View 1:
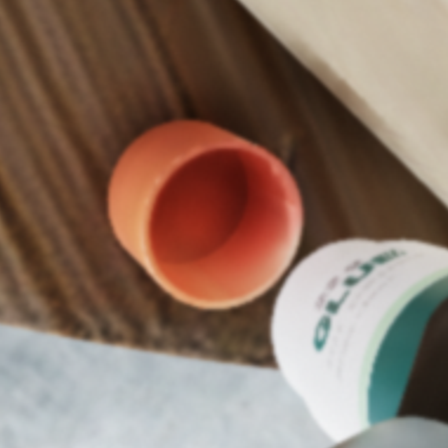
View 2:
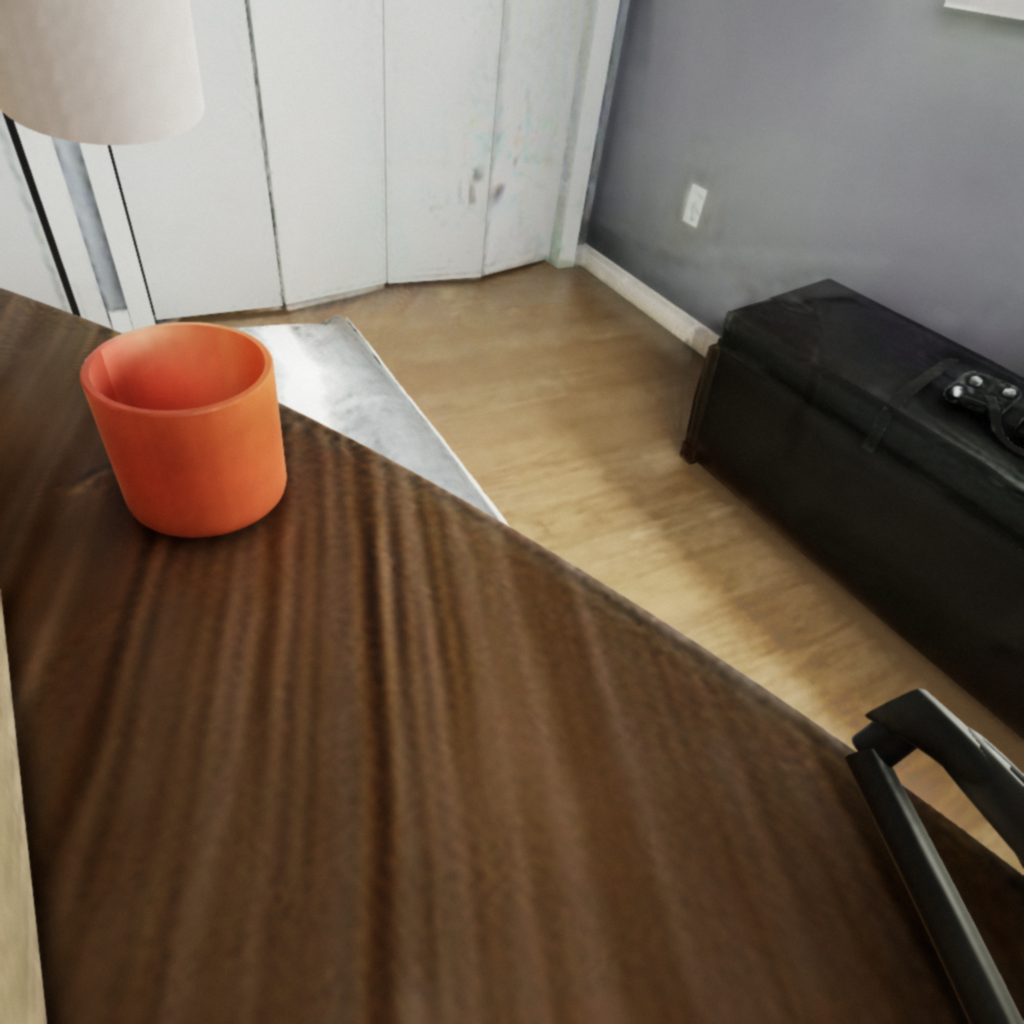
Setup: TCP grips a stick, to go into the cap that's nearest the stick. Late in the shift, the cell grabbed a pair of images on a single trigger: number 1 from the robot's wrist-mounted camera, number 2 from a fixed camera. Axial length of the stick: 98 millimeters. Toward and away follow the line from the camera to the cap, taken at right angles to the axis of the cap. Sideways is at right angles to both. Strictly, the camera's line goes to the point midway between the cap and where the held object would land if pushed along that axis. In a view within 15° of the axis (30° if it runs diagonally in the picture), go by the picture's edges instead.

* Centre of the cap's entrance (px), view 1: (224, 224)
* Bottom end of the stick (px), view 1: (355, 326)
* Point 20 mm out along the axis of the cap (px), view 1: (266, 254)
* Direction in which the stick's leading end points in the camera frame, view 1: [-0.26, 0.12, 0.96]
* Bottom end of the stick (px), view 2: (104, 97)
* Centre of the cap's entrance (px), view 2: (180, 364)
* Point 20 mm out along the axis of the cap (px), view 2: (148, 229)
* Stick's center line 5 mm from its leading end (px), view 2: (92, 53)
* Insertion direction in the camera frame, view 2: [-0.13, 0.72, 0.68]
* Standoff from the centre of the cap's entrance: 32.1 mm
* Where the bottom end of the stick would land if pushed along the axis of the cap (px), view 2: (161, 327)
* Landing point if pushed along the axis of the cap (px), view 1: (276, 269)
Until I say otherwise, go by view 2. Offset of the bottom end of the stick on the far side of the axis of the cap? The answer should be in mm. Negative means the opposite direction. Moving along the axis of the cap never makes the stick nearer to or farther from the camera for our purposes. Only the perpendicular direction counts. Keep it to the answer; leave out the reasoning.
+11.5
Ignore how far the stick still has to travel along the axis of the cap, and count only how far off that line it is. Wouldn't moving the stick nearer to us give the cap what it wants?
Yes
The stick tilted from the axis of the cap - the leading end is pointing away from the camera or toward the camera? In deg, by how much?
Away, 11°
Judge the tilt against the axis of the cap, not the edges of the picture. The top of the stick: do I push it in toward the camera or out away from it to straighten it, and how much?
Out away from the camera, 11 degrees
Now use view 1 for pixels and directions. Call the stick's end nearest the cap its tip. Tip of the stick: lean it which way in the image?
Left
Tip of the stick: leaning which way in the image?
Right
